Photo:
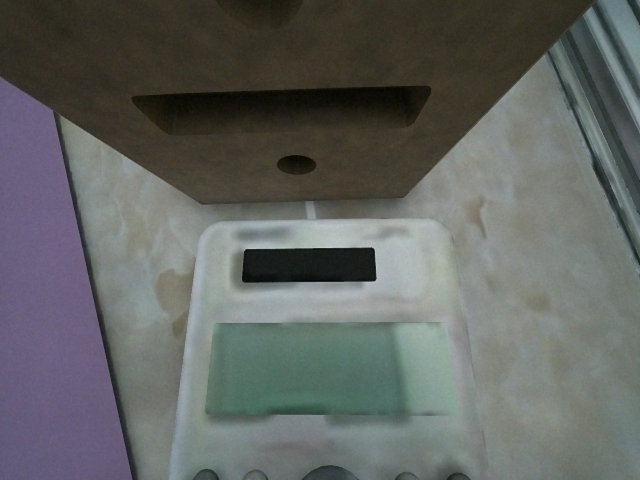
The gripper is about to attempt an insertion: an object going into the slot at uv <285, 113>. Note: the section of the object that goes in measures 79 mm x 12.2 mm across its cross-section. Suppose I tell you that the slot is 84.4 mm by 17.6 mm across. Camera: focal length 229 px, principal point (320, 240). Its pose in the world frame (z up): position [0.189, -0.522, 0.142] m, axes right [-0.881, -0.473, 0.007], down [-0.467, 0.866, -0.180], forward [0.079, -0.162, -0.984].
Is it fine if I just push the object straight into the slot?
Not yet. Swing the object's rear end 4 deg to the far side, pivoting on its leading end. Shift the object 11.6 mm left and 11.2 mm to the near side. Then push it straight in.
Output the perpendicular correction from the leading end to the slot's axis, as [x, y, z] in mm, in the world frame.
[9.6, 5.6, 11.7]
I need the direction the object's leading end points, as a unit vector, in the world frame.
[0.48, -0.88, -0.07]
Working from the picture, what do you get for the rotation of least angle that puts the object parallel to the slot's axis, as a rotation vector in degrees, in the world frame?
[-3, -2, 1]
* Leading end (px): (323, 223)
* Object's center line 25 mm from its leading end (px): (324, 300)
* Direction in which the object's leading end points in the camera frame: [-0.01, -0.97, 0.24]
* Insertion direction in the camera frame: [-0.03, -0.98, 0.18]
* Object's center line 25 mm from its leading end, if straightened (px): (326, 300)
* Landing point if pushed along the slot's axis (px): (320, 136)
